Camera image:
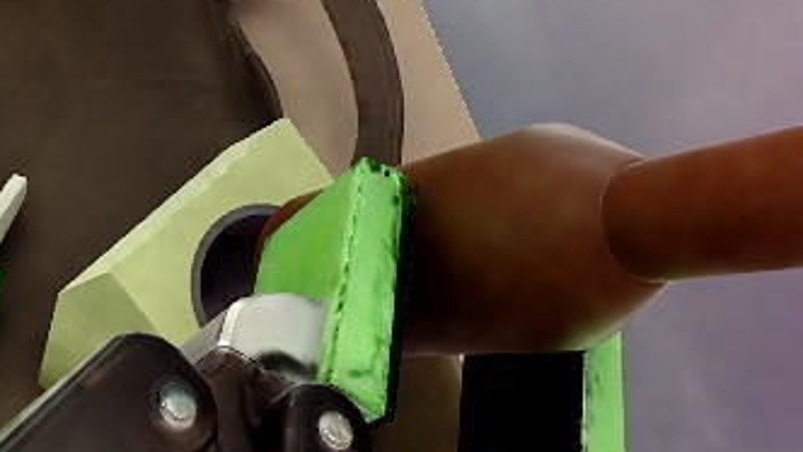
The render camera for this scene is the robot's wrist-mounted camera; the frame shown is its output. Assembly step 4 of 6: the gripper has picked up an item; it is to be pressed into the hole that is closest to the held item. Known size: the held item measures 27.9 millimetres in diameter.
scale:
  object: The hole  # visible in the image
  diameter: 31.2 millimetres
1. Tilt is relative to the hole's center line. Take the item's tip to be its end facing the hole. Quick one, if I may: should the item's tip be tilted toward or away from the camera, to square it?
Toward
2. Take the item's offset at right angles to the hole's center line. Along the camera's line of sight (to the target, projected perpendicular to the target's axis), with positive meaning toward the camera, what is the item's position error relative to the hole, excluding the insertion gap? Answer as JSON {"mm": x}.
{"mm": 11}
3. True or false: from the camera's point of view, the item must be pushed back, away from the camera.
True
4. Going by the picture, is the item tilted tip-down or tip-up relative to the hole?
tip-up
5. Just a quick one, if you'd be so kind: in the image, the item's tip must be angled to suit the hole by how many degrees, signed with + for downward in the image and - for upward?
+4°
